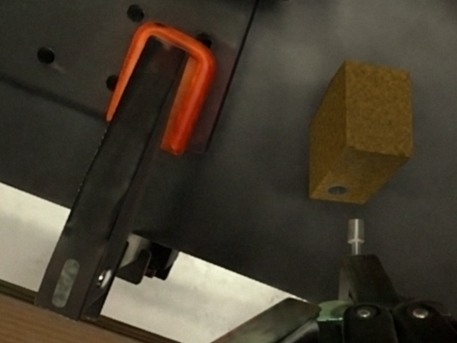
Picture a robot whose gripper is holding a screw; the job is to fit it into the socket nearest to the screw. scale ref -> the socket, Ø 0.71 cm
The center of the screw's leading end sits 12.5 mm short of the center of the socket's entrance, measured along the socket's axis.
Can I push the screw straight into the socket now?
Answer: No. Move the screw 6.0 mm left and 2.5 mm away from the camera. Then push it straight in.
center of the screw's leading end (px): (355, 221)
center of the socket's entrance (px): (338, 190)
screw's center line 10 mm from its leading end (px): (356, 249)
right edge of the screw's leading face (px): (363, 221)
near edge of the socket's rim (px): (337, 186)
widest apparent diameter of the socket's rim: 20 px
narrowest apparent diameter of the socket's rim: 8 px
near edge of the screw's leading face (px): (355, 218)
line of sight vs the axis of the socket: 67°
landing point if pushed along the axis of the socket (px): (355, 187)
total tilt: 1°
